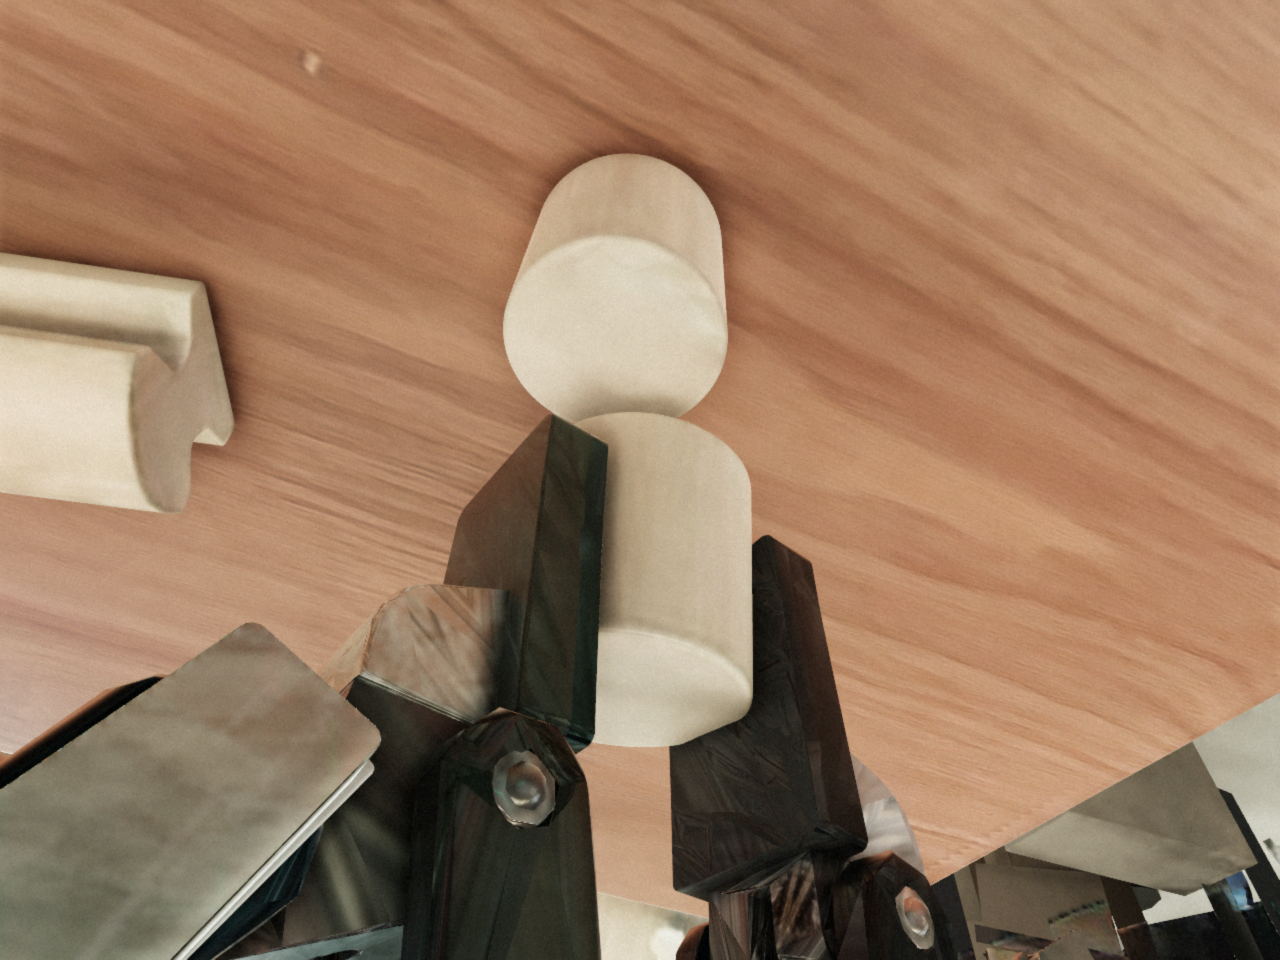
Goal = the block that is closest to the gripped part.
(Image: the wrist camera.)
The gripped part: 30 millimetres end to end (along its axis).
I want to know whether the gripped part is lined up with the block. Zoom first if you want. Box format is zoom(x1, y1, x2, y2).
zoom(320, 150, 1100, 930)
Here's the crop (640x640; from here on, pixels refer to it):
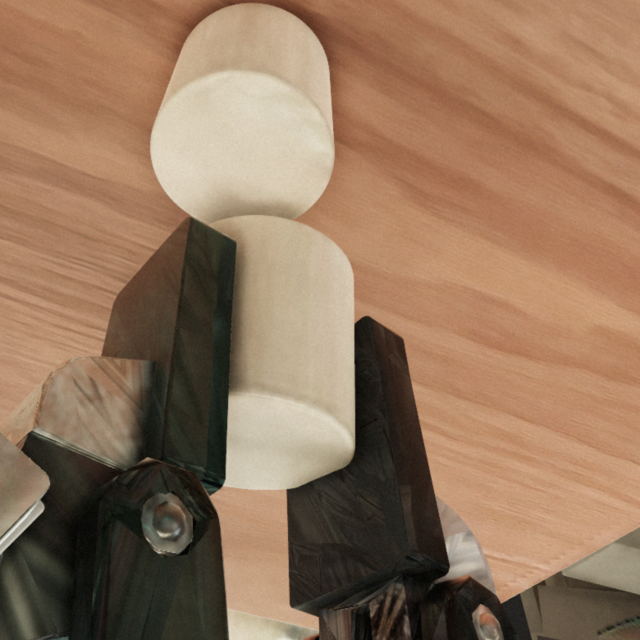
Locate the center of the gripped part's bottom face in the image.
(264, 276)
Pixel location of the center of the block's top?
(241, 160)
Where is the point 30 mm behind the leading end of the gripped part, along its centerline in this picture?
(246, 448)
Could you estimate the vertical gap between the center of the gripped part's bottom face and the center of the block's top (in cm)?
0.8 cm
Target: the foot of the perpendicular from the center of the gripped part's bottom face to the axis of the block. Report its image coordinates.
(238, 190)
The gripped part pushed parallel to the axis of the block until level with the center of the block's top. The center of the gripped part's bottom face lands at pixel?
(265, 244)
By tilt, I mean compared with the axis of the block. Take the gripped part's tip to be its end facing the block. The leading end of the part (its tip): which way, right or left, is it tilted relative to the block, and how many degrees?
Right, 2°
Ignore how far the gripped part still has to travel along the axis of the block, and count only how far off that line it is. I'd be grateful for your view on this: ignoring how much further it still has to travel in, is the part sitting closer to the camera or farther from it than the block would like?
farther
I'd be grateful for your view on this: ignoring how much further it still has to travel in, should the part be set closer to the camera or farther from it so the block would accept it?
closer
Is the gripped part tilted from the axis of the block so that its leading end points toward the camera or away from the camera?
toward
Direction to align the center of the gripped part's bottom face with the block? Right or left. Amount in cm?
left, 0.5 cm
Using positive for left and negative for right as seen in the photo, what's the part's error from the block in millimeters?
-5 mm
